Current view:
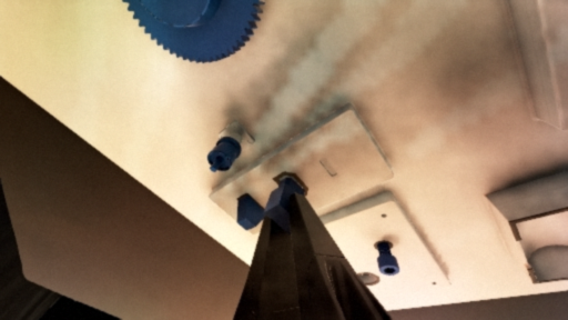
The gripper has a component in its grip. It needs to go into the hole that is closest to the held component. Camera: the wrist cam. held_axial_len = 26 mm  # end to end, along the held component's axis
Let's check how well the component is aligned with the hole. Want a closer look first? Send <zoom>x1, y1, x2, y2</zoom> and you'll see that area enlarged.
<zoom>240, 140, 360, 260</zoom>
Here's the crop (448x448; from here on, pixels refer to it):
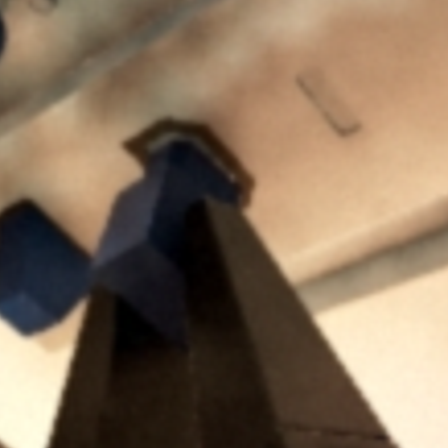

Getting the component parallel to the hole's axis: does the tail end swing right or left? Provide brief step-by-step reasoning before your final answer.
Leading end at [199, 174]
20 mm back along its center line: [176, 265]
If it were straight, that would be at [182, 265]
The difference has a component of 5.7 px left
At about 6.8 px/mm, that's 5.7 / 6.8 = 0.8 mm
Its tail end leans asin(0.8 / 20) = 2° that way, so its leading end points right
Answer: Right

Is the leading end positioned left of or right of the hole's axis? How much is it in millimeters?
Right, 0.8 mm

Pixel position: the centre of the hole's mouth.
[195, 171]

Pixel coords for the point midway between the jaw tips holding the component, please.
[171, 228]

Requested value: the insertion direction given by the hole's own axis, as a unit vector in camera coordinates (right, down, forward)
[0.16, -0.56, 0.82]

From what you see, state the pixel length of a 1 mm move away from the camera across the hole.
4.3

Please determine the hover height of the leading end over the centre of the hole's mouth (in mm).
3.3 mm

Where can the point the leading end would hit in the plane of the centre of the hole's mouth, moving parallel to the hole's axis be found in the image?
[202, 161]

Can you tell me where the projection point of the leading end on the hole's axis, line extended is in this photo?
[193, 184]
